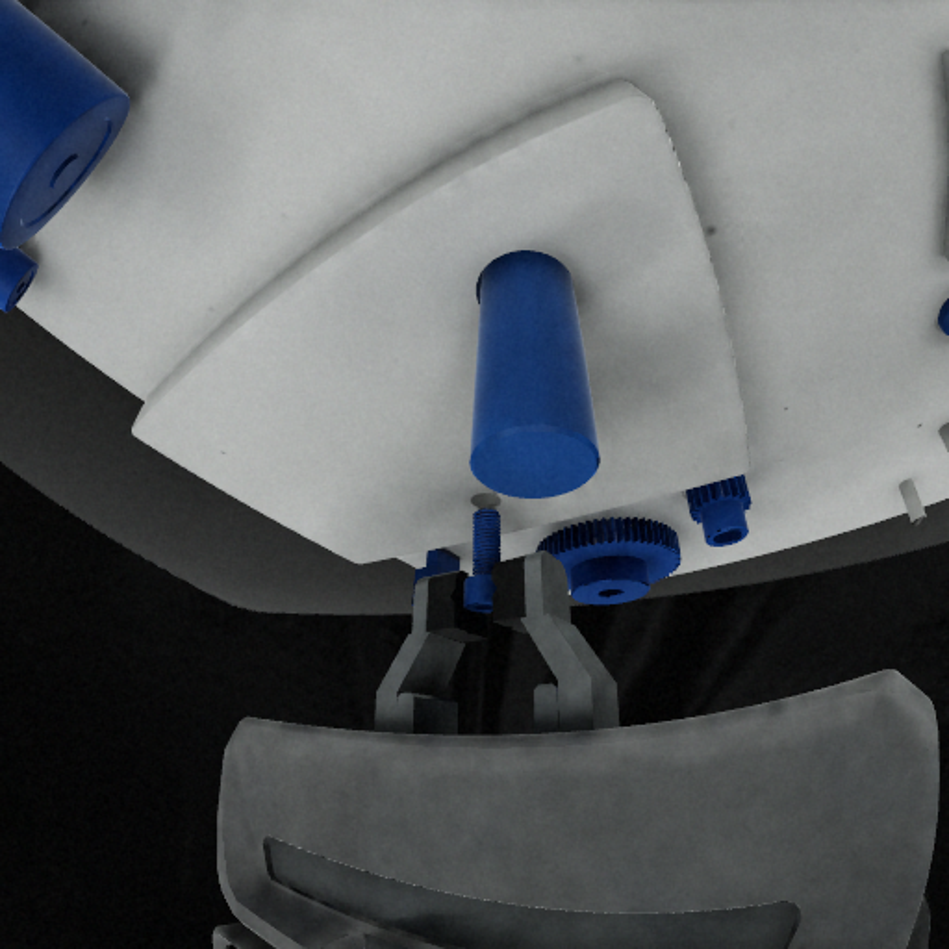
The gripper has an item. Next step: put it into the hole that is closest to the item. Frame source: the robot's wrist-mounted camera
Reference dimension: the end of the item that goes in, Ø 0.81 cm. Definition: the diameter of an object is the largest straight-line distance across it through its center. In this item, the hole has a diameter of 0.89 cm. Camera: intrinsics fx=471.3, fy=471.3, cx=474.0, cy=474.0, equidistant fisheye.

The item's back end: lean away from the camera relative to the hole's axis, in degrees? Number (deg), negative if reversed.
3
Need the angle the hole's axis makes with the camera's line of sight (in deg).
61°
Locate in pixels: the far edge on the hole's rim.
[485, 508]
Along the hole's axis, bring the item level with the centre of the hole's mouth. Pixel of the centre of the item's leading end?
[487, 506]
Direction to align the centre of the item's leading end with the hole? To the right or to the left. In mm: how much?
0 mm
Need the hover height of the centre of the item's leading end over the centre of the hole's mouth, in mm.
3 mm
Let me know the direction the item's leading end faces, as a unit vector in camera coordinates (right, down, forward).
[0.00, -0.87, 0.49]
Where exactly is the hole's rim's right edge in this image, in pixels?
[501, 501]
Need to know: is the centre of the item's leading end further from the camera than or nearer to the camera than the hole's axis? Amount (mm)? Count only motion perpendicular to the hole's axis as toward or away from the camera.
Further, 3 mm
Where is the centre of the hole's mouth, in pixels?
[485, 501]
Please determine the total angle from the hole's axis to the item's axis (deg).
4°
